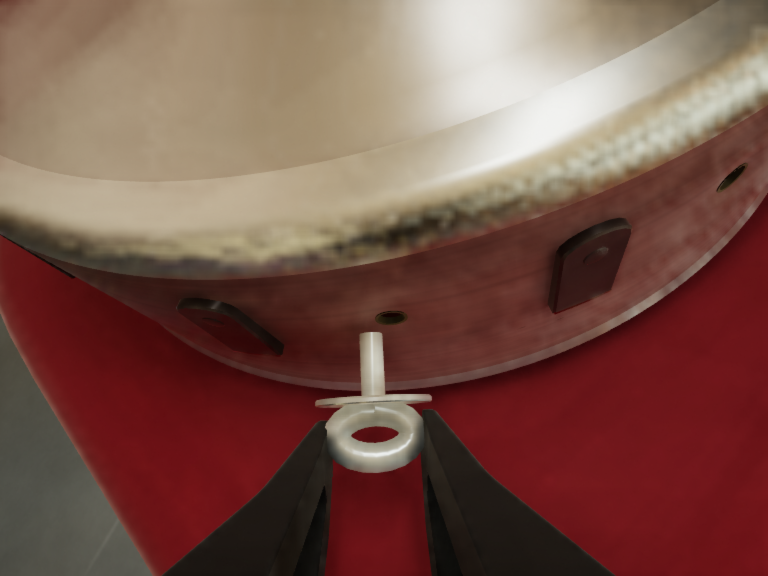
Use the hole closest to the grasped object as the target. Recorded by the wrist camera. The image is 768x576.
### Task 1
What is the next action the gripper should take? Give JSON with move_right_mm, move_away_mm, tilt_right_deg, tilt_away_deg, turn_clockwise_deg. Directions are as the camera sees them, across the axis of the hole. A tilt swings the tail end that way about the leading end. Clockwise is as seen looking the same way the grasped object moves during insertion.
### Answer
{"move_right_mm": 5.3, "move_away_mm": -2.2, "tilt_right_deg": 1, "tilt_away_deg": -12, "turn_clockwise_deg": 0}
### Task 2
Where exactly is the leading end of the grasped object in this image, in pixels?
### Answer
(370, 334)
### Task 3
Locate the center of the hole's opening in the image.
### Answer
(391, 318)
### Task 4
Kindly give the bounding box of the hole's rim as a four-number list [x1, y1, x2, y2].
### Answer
[378, 313, 404, 324]
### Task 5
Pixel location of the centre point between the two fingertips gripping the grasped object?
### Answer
(376, 435)
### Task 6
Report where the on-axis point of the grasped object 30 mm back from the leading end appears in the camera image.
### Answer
(376, 465)
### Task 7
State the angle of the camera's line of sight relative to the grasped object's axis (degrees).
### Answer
79.8°
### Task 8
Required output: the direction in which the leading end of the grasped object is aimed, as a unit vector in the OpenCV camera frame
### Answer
[-0.05, -0.96, 0.27]
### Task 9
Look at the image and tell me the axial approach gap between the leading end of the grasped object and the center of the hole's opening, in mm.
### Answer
3 mm
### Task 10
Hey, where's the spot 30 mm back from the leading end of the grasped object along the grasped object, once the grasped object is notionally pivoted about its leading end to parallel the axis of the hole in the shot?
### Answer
(377, 464)
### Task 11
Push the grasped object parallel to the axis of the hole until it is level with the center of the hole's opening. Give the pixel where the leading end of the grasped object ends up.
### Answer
(370, 323)
